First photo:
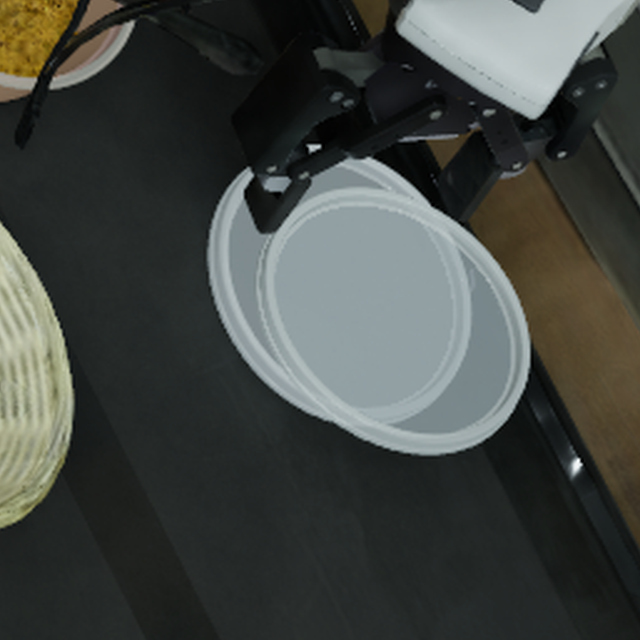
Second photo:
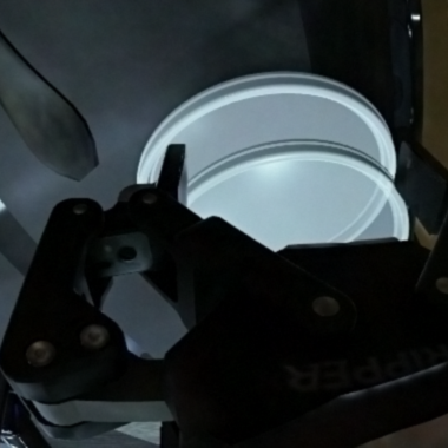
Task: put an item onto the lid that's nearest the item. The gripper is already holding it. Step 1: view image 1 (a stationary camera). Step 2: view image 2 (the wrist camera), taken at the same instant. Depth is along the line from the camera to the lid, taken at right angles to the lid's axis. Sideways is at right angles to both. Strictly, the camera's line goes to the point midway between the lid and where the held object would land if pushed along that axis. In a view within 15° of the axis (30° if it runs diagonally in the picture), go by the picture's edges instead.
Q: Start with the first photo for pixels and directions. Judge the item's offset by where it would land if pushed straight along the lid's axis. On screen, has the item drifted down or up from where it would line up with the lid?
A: Down
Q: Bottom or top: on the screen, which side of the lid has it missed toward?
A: bottom
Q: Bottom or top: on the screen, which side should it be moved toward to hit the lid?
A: top
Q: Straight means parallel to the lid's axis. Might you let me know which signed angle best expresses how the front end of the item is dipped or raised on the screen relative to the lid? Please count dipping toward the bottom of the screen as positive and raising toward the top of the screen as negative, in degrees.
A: +9°
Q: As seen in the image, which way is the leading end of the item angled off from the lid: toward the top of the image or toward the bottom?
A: bottom
